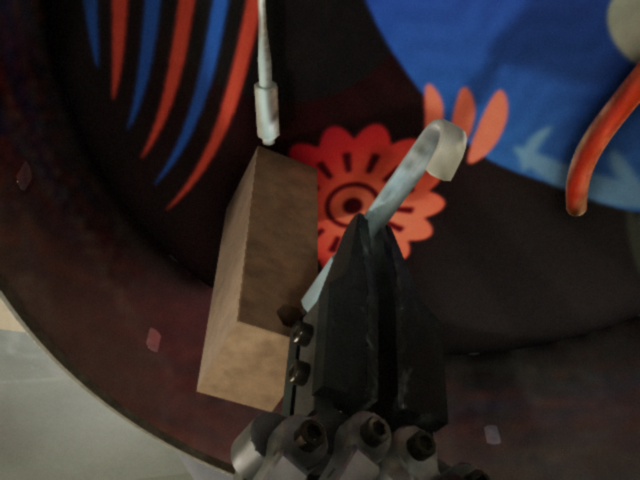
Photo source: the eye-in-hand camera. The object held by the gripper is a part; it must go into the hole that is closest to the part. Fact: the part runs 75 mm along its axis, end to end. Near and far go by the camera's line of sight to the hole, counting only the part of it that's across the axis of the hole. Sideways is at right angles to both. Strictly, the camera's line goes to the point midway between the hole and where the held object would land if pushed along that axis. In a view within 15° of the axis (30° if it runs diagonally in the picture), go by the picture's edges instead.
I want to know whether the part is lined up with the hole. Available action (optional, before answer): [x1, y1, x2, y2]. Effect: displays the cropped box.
[230, 270, 340, 380]
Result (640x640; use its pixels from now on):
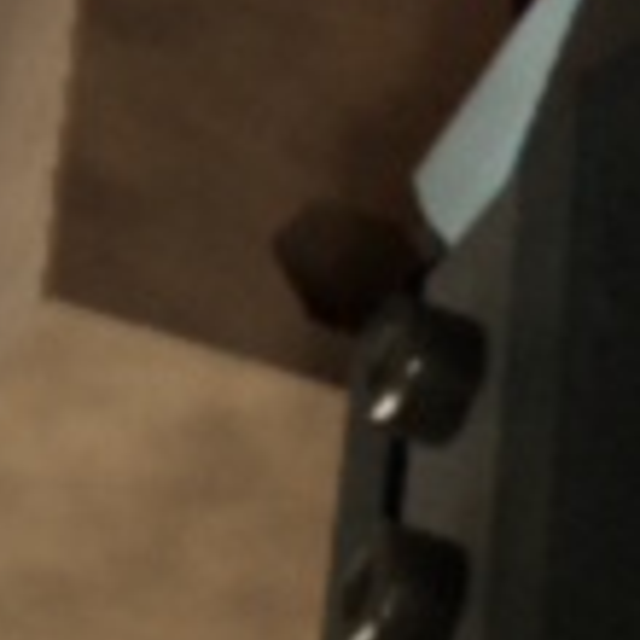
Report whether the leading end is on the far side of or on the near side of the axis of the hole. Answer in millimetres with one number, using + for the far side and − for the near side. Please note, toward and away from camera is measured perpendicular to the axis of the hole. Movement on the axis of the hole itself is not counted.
+5
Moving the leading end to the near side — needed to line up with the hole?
yes
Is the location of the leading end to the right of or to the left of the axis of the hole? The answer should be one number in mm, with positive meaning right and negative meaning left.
+4
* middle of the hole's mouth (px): (357, 271)
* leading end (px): (452, 259)
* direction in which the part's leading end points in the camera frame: [-0.46, 0.68, 0.57]
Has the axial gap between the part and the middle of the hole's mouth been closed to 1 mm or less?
yes
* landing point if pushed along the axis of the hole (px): (451, 260)
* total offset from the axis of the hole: 6 mm
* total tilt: 2 deg
